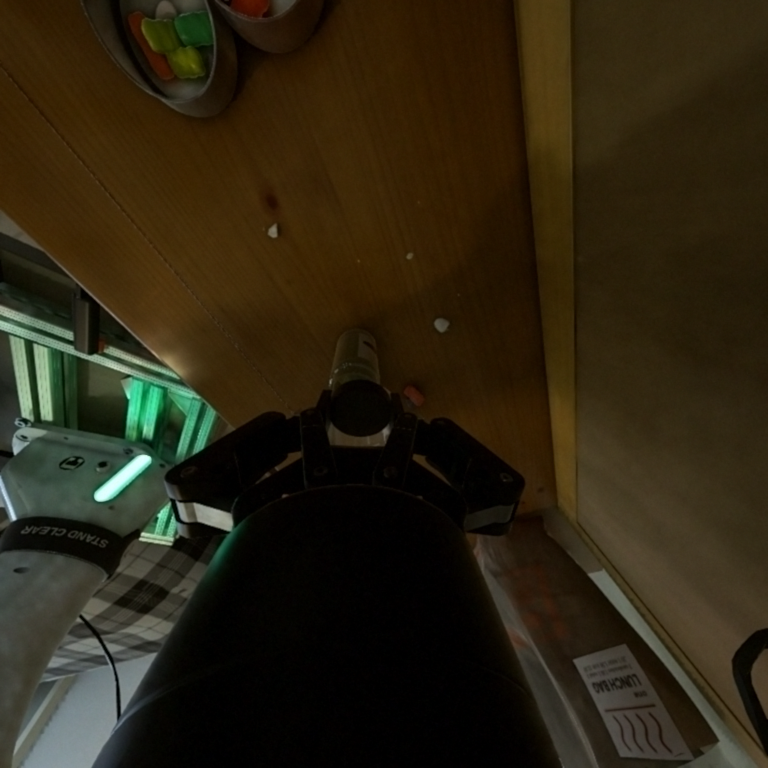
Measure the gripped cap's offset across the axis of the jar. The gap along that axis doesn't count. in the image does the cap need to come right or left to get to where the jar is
left

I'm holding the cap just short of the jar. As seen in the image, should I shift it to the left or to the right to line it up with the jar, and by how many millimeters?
To the left, 5.4 mm

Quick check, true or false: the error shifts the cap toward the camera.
True
